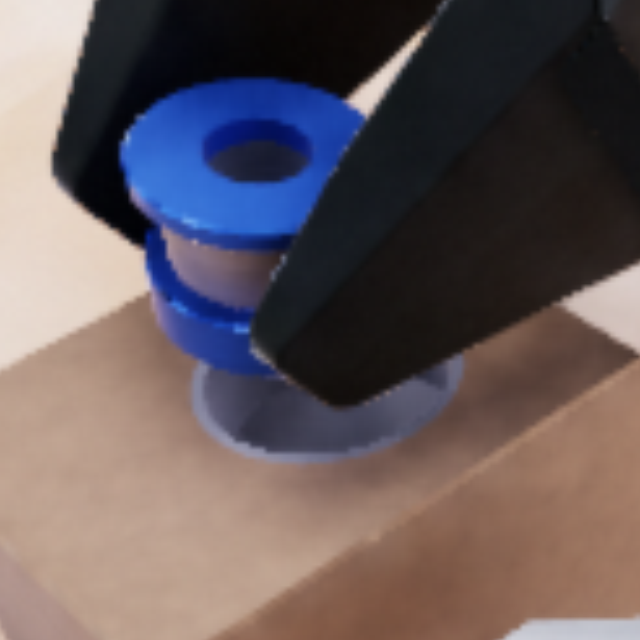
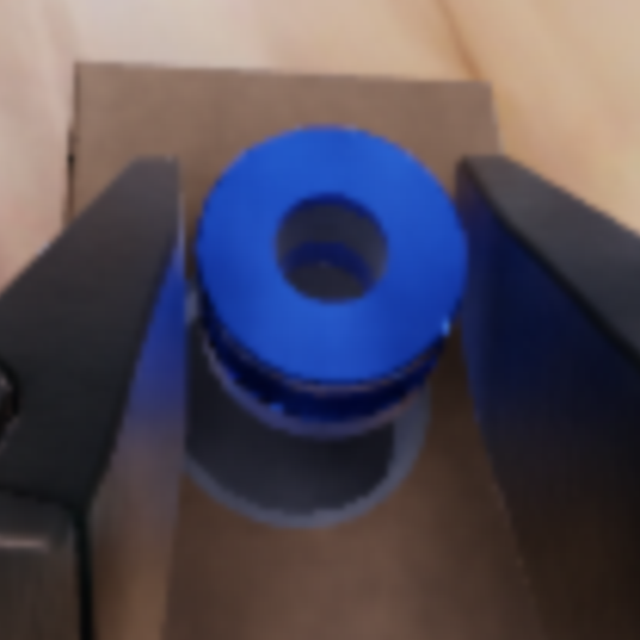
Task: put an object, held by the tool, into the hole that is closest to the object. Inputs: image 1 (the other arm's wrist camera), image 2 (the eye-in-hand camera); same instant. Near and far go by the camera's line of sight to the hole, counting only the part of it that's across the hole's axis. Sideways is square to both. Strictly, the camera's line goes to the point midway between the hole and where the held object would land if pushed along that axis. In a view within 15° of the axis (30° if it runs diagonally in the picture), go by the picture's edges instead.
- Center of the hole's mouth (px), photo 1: (328, 372)
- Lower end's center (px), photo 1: (276, 299)
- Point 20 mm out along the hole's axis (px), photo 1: (272, 165)
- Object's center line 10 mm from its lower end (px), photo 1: (263, 196)
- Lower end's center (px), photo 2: (320, 313)
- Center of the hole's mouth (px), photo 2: (290, 377)
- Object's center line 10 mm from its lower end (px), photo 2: (327, 267)
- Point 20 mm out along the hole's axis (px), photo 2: (336, 276)
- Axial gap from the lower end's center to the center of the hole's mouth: 8.2 mm
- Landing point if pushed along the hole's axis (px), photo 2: (302, 351)
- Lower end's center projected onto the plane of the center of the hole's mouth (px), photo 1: (299, 378)

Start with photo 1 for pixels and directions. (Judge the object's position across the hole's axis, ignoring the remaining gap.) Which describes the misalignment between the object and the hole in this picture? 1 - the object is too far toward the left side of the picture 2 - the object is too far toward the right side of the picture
1

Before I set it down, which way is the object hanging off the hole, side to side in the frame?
Left

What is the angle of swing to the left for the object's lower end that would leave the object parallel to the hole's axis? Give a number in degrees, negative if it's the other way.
-7.3

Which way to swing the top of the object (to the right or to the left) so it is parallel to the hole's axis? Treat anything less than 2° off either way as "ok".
Left

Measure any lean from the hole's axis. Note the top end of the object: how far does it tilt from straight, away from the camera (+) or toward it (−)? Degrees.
-5.4°

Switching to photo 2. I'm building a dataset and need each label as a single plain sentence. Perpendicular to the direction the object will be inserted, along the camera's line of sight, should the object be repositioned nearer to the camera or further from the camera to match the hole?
It should be repositioned nearer to the camera.

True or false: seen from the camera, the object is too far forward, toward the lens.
False
